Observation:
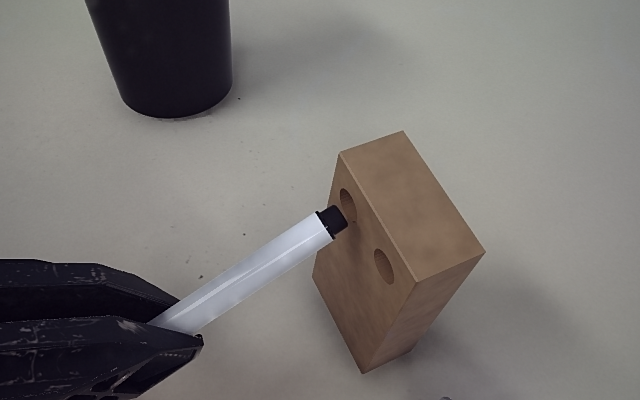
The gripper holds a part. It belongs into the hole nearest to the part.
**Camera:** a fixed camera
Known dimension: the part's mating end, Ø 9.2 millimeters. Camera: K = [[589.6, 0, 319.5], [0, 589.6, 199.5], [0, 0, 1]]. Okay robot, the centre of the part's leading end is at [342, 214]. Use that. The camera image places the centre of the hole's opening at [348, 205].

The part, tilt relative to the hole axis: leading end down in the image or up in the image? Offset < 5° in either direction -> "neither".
up
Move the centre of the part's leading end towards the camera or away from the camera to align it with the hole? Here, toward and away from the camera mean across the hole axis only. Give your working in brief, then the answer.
Leading end at [342, 214], hole at [348, 205]
Gap along the axis ≈ 3.9 mm
Pushed straight in, it lands at [354, 209]
Its miss has a component of 4.4 px towards the camera
Scale that way ≈ 1.28 px/mm
Offset = 4.4 / 1.28 = 3.4 mm
Final answer: away
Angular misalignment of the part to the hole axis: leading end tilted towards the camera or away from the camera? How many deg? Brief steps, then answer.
If it were straight, the part would be seen about 70° from end-on
It's seen about 88° from end-on
Its back end leans 88 - 70 = 18° away from the camera, so its leading end points towards the camera
Final answer: 18° towards
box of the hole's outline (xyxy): [339, 188, 357, 222]
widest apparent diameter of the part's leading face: 27 px
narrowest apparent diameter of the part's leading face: 1 px
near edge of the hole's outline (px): [354, 203]
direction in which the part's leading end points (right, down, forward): [0.83, -0.55, 0.01]
